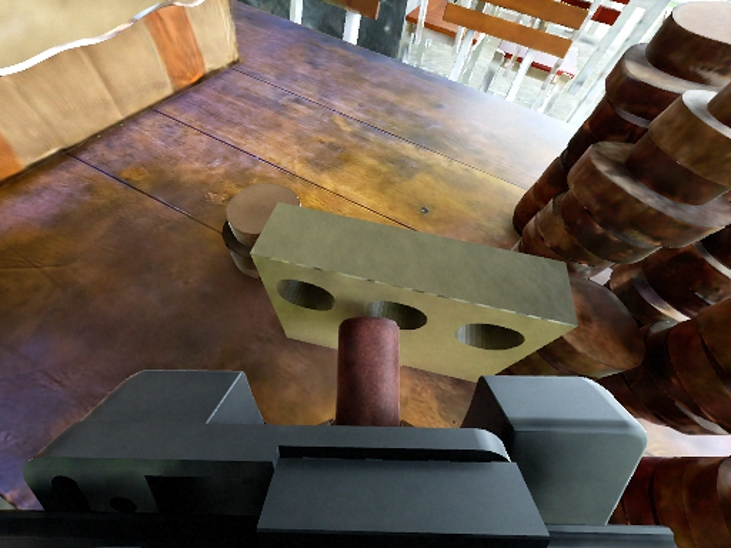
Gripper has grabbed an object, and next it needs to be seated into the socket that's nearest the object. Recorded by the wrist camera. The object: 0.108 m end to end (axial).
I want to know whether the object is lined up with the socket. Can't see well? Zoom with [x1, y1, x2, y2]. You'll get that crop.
[290, 250, 470, 430]
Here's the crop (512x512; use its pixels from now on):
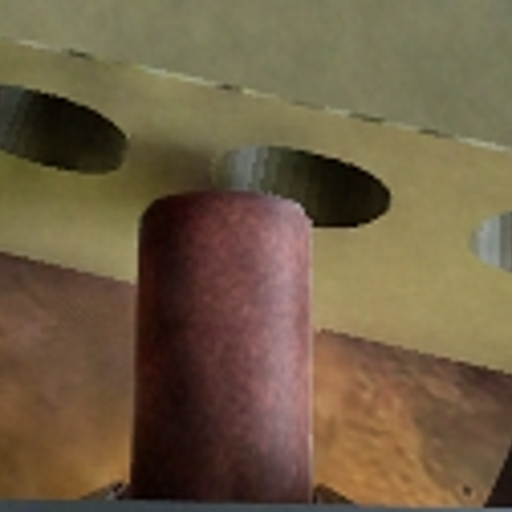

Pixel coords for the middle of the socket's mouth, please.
(299, 190)

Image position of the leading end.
(224, 200)

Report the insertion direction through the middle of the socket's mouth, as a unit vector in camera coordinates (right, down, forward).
[0.21, -0.81, 0.54]

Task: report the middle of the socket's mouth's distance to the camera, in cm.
16.5 cm

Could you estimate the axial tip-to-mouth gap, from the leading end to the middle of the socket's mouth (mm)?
5.5 mm

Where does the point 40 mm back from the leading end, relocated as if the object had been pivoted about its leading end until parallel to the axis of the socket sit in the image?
(174, 417)

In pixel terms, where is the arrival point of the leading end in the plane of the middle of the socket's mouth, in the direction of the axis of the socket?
(230, 175)

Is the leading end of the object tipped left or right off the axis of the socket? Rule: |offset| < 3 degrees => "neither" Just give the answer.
left

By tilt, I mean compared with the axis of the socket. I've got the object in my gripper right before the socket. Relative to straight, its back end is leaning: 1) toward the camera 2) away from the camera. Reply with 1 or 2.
2

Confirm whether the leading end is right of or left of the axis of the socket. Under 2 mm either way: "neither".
left

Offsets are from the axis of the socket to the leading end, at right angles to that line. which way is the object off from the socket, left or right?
left

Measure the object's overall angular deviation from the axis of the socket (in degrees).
17 degrees
